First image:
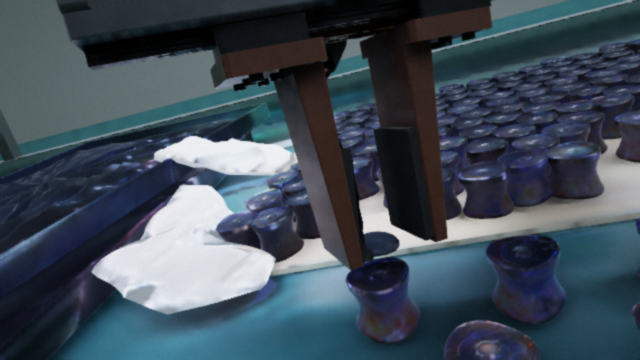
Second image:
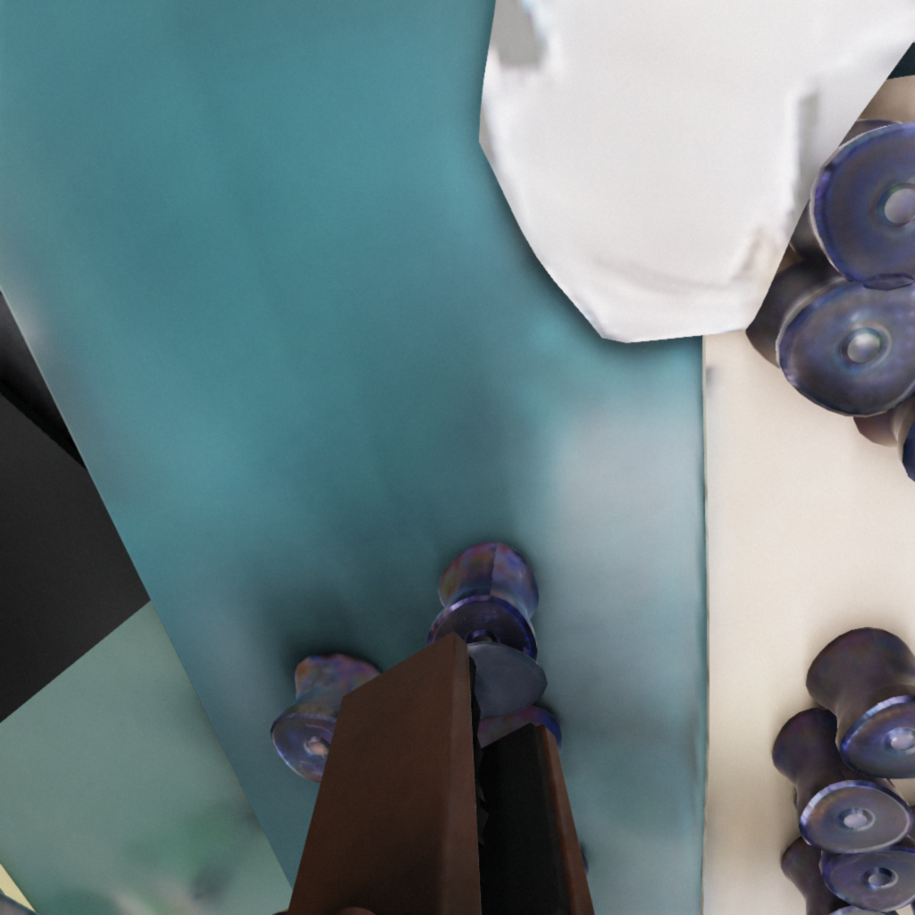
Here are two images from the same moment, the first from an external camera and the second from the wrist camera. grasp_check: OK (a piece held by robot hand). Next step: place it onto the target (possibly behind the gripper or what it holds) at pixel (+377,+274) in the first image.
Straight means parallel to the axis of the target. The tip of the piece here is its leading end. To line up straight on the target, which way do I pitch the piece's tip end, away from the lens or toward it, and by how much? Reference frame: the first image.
Away from the lens, 4°

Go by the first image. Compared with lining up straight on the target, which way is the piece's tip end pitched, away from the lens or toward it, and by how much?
Toward the lens, 4°

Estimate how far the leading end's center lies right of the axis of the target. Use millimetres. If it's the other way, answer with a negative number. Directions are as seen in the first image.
1

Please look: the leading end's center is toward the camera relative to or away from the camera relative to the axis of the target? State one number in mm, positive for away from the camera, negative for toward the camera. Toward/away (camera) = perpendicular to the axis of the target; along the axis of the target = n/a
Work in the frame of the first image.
3

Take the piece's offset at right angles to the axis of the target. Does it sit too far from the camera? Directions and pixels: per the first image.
Yes.
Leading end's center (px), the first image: (372, 246)
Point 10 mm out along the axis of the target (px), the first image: (371, 249)
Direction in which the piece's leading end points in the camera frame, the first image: [0.17, 0.95, 0.25]
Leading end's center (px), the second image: (492, 678)
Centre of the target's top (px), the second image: (482, 644)
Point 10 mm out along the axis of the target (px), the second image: (478, 679)
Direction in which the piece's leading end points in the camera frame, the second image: [0.03, -0.49, 0.87]
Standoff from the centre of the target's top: 10 mm
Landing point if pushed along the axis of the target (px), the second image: (495, 644)
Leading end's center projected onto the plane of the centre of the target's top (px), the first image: (378, 269)

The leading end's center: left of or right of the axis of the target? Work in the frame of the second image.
Right

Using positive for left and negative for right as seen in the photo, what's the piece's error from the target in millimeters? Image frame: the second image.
-3 mm
